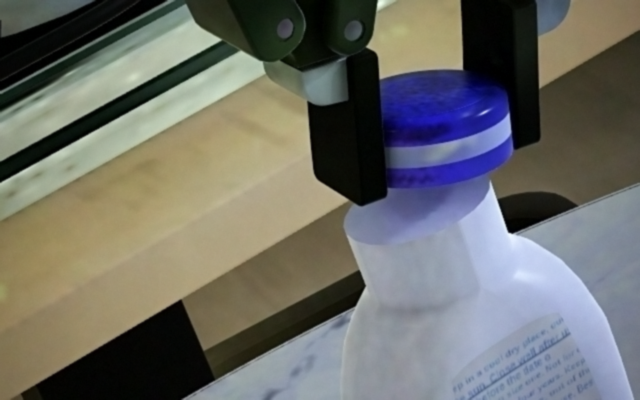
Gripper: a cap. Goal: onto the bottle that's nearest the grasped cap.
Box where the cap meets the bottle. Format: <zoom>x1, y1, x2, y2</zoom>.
<zoom>290, 0, 640, 350</zoom>
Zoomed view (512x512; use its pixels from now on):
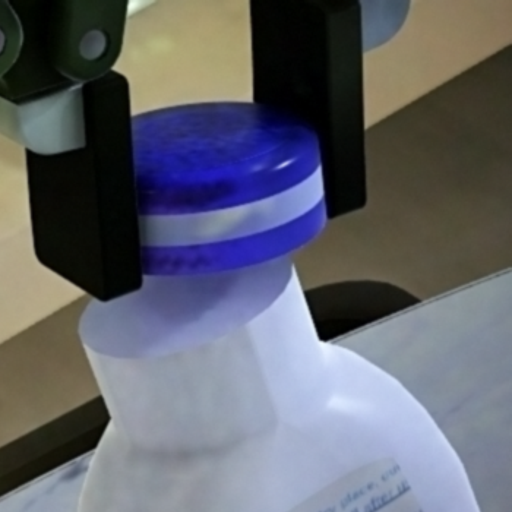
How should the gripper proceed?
Tilt the cap's back end 12.1 deg to the left and 4.7 deg toward the viewer, pivoting on its lower end. Shift the cap 6.4 mm to the left and 3.1 mm toward the viewer. Then guide it straight on.
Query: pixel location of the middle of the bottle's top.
(184, 296)
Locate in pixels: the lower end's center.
(203, 231)
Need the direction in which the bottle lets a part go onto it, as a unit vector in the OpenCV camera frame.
[0.32, 0.84, 0.43]
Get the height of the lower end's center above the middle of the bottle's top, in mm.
8.2 mm
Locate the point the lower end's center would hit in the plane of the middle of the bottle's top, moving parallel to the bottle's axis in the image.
(218, 274)
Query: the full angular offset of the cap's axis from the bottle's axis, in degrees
13.0 deg
